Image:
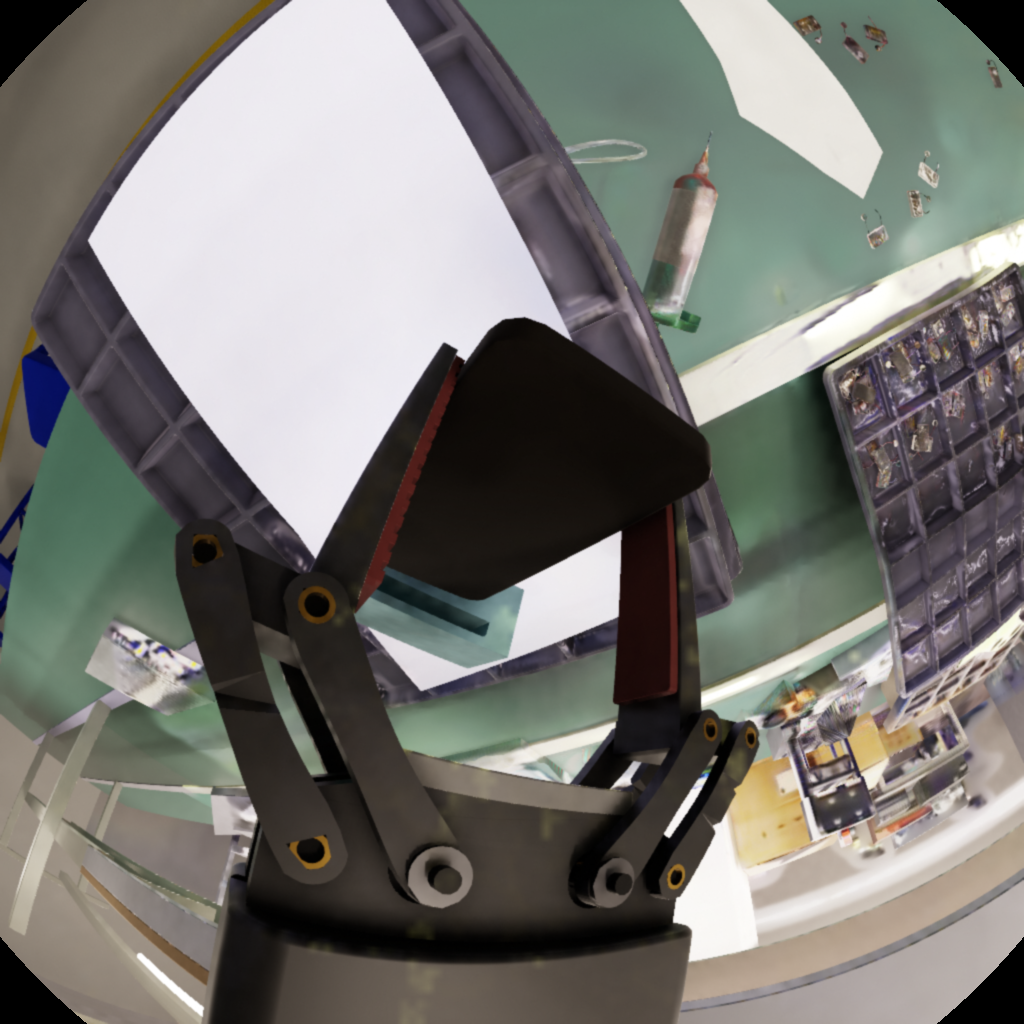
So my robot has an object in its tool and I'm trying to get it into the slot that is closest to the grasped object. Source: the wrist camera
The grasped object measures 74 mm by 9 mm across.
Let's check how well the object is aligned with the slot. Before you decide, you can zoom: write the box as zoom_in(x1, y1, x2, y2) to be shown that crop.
zoom_in(270, 300, 760, 790)
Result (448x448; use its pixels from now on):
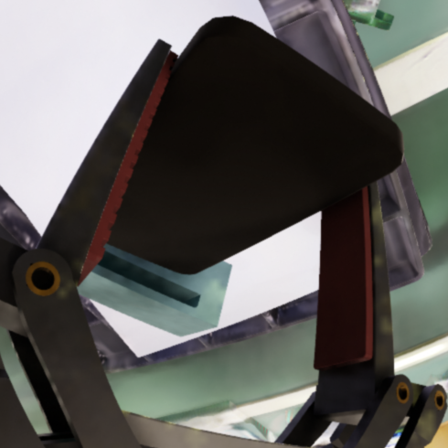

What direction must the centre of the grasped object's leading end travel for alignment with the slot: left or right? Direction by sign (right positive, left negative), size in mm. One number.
11.4

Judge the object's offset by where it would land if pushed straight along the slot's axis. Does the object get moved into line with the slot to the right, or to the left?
right

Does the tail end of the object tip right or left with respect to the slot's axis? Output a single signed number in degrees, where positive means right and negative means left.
0

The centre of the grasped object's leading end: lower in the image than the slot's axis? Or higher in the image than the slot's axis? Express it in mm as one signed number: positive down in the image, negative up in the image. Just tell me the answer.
-12.4

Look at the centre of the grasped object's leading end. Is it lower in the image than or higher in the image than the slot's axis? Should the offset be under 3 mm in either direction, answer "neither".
higher

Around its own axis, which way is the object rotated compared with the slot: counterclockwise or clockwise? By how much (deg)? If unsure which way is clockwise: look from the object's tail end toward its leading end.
3° counterclockwise

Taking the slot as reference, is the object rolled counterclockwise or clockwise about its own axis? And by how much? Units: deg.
3° counterclockwise

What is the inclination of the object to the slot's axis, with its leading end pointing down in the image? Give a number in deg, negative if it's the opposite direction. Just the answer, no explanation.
-1

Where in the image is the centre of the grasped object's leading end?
[133, 248]

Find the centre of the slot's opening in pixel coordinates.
[144, 277]

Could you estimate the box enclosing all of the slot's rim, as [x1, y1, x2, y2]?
[82, 242, 200, 308]

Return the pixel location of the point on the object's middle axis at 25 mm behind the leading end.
[149, 234]

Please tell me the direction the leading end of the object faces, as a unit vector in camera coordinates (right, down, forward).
[-0.50, 0.38, 0.78]

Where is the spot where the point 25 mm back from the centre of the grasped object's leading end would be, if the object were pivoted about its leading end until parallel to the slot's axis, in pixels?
[149, 233]

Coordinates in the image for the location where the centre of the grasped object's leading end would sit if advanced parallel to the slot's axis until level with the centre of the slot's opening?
[127, 253]
